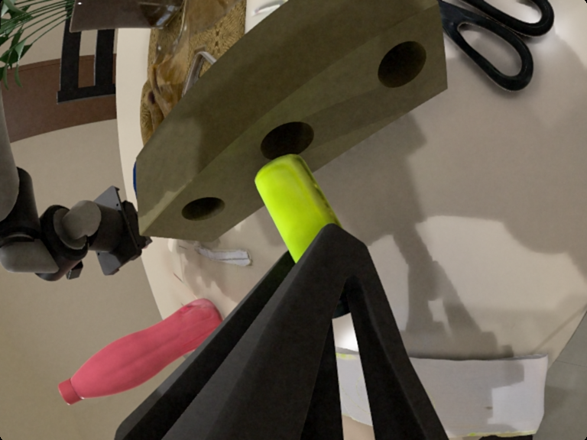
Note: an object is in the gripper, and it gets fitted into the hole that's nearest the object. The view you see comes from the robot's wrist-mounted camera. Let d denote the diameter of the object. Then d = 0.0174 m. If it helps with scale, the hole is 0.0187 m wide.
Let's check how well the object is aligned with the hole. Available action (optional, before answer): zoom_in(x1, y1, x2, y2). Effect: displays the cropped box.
zoom_in(120, 40, 400, 320)
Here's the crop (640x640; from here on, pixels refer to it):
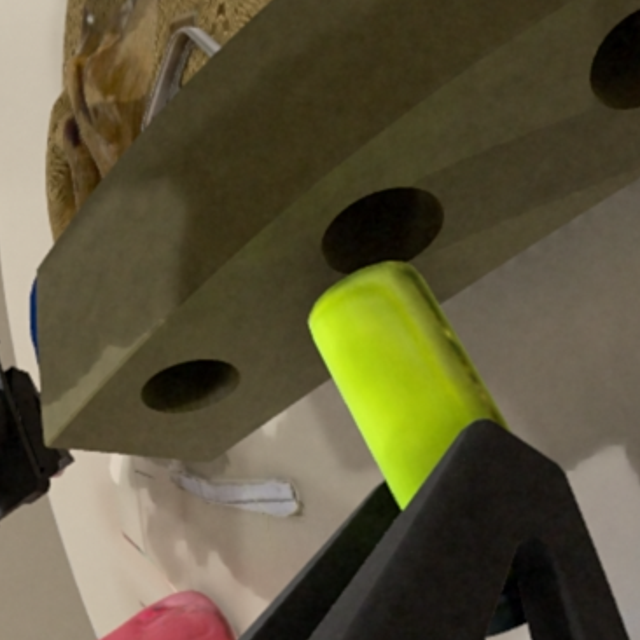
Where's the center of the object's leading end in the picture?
(360, 294)
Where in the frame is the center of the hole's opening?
(383, 234)
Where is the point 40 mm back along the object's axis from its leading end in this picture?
(500, 551)
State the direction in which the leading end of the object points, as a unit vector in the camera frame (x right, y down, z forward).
[-0.46, -0.87, 0.19]
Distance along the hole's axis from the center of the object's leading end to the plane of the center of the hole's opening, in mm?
6.6 mm
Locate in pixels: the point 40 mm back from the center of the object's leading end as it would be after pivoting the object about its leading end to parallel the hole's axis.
(470, 567)
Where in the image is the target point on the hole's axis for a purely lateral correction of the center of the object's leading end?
(399, 268)
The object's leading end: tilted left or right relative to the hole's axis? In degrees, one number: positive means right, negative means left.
-6
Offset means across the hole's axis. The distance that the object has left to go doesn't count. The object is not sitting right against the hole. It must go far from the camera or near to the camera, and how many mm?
Near to the camera, by 2.2 mm.
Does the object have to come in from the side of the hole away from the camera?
Yes
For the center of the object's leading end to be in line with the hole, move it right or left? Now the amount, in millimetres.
Right, 6.4 mm
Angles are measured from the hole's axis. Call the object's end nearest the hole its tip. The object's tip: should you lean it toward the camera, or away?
away
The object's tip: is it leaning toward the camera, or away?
toward
